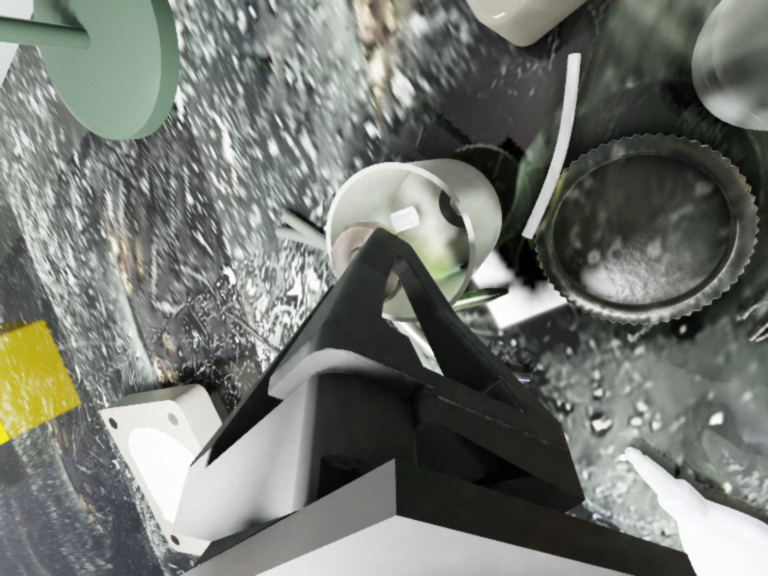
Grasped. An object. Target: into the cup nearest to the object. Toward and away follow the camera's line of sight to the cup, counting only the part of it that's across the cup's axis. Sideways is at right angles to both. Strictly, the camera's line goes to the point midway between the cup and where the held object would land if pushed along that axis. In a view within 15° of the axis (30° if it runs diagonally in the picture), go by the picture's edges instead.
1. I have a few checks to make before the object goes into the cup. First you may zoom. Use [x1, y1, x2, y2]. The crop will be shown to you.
[240, 100, 560, 420]
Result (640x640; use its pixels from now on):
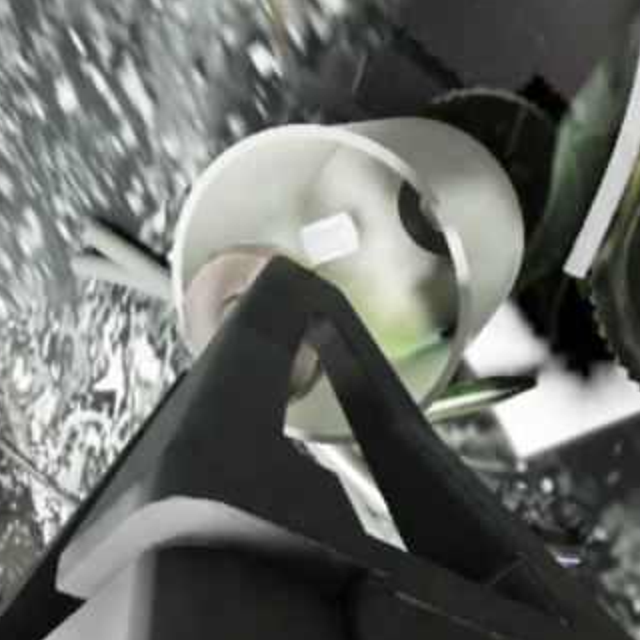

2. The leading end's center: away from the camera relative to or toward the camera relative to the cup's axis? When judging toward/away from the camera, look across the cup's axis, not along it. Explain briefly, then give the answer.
Leading end at (264, 322), cup at (310, 294)
Gap along the axis ≈ 5.1 mm
Pushed straight in, it lands at (276, 315)
Its miss has a component of 39.7 px away from the camera
Scale that way ≈ 4.64 px/mm
Offset = 39.7 / 4.64 = 8.6 mm
Answer: away

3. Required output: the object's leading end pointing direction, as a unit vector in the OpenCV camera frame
[0.47, -0.31, 0.83]
